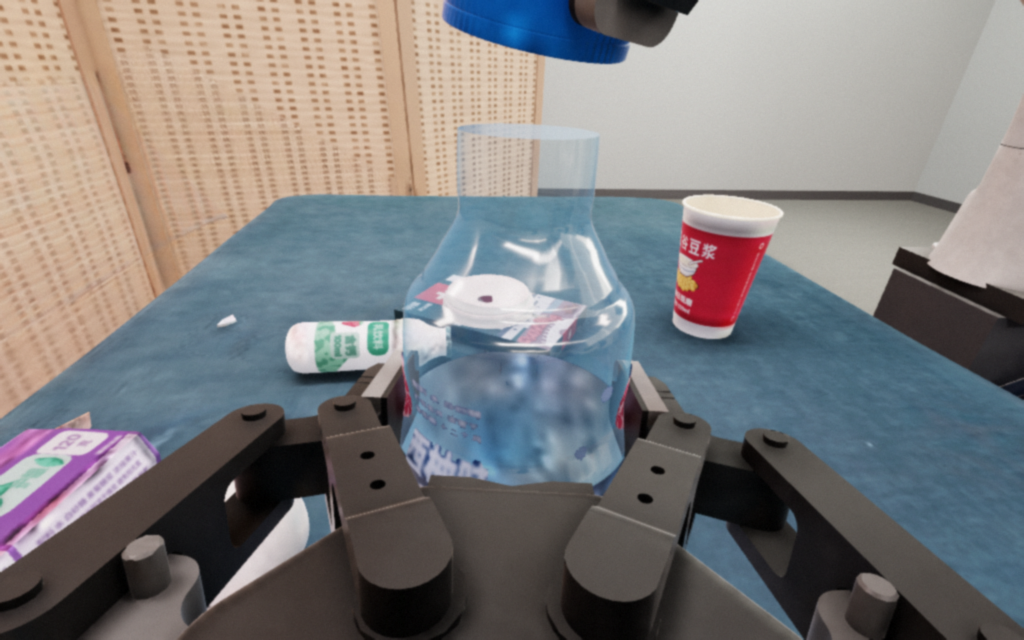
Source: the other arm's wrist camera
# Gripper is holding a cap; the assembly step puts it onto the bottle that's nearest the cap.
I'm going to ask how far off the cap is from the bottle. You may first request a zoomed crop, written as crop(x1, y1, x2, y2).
crop(430, 0, 680, 250)
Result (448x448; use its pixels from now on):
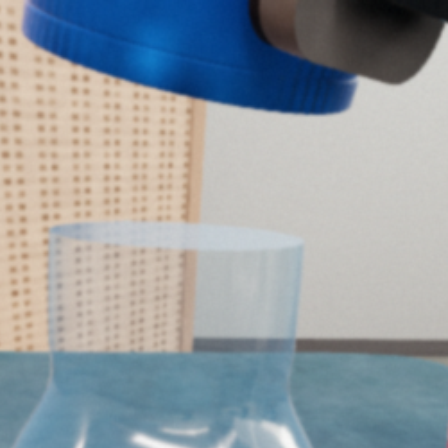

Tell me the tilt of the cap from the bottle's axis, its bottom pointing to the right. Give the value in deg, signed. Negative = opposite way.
-9

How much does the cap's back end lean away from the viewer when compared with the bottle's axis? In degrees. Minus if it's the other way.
-11

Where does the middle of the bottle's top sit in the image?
(176, 232)

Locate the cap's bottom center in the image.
(188, 66)

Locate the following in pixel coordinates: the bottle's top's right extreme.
(305, 238)

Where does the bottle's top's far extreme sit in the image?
(177, 220)

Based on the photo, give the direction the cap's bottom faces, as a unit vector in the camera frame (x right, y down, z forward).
[-0.19, 0.76, 0.62]

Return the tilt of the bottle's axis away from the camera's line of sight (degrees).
84

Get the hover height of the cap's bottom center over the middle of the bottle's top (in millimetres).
19.0
